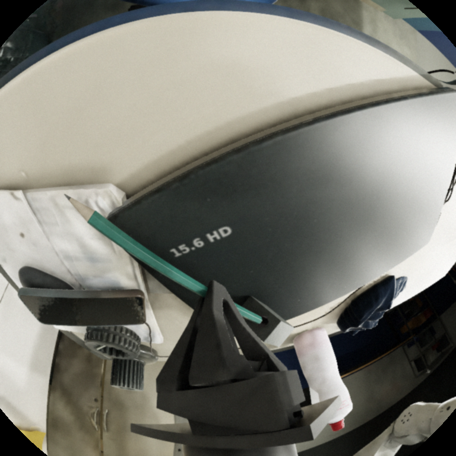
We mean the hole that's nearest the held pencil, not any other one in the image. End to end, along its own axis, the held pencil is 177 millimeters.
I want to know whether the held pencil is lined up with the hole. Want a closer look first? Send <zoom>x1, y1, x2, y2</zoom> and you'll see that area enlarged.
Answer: <zoom>210, 280, 310, 380</zoom>
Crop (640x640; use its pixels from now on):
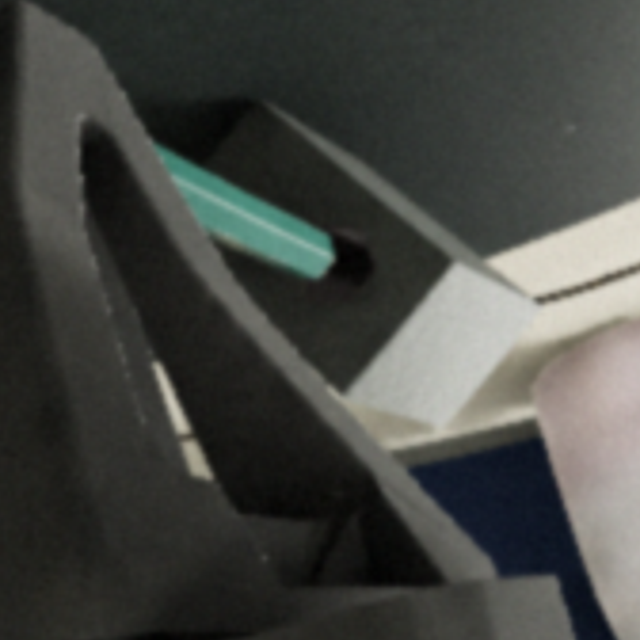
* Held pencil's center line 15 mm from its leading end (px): [261, 231]
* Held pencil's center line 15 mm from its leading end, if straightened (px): [261, 231]
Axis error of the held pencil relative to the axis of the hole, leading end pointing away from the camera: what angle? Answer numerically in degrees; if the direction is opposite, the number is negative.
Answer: 0
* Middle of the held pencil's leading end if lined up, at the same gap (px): [306, 250]
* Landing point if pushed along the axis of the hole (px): [344, 270]
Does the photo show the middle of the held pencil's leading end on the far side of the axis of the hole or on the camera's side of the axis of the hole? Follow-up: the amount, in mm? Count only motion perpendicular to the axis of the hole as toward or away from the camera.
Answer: 2 mm to the camera's side
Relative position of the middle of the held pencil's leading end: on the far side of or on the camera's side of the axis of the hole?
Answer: Camera's side
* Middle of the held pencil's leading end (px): [315, 257]
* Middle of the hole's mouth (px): [336, 264]
